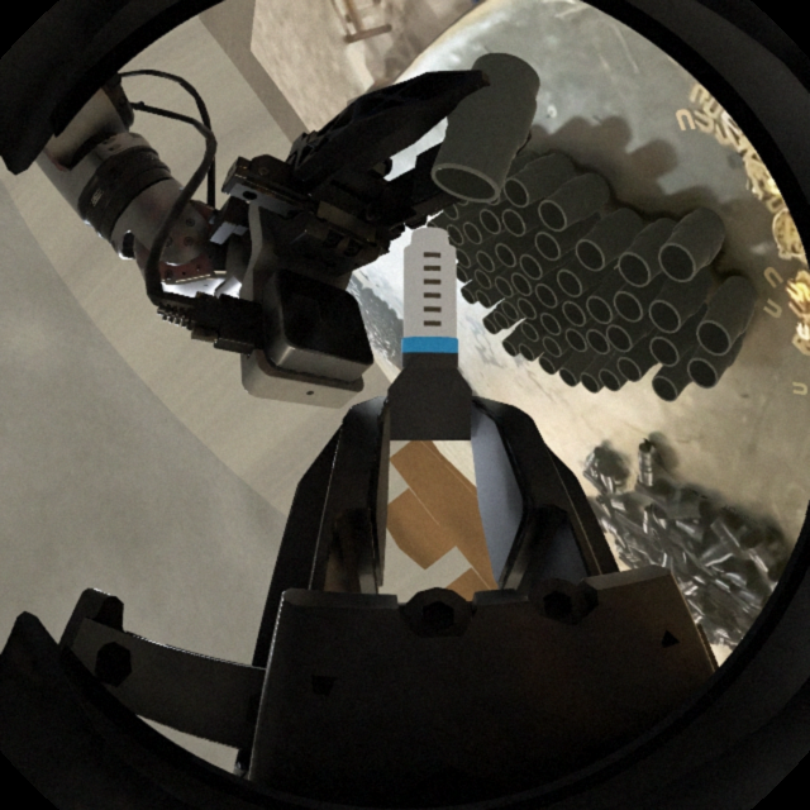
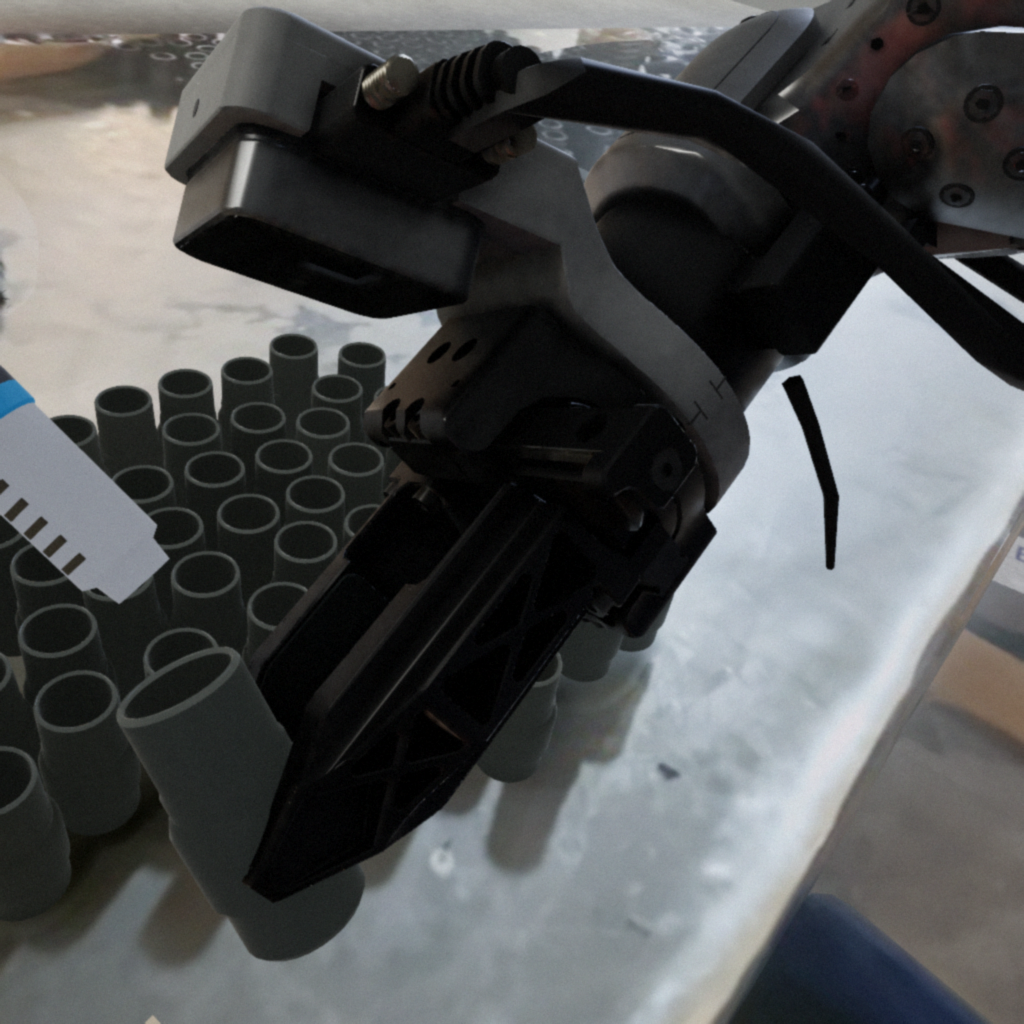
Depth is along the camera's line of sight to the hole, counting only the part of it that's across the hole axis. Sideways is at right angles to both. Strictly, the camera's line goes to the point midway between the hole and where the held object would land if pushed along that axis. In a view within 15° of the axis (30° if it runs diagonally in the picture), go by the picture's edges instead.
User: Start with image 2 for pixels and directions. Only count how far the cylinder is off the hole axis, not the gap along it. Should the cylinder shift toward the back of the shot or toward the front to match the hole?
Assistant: Toward the back

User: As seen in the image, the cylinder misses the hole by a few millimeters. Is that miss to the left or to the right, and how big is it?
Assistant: To the right, 3.4 mm

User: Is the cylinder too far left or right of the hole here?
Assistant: right

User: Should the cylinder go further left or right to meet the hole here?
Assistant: left

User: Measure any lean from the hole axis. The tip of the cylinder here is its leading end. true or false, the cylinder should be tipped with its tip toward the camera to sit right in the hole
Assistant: false

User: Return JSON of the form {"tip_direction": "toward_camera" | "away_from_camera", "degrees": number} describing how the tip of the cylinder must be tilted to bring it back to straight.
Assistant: {"tip_direction": "away_from_camera", "degrees": 12}

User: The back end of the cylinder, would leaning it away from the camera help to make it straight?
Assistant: No

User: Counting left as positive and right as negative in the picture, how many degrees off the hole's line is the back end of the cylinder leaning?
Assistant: 15°

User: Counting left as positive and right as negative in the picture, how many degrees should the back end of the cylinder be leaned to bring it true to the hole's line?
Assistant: -15°

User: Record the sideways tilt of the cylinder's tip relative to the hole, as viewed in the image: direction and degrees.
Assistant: Right, 15°
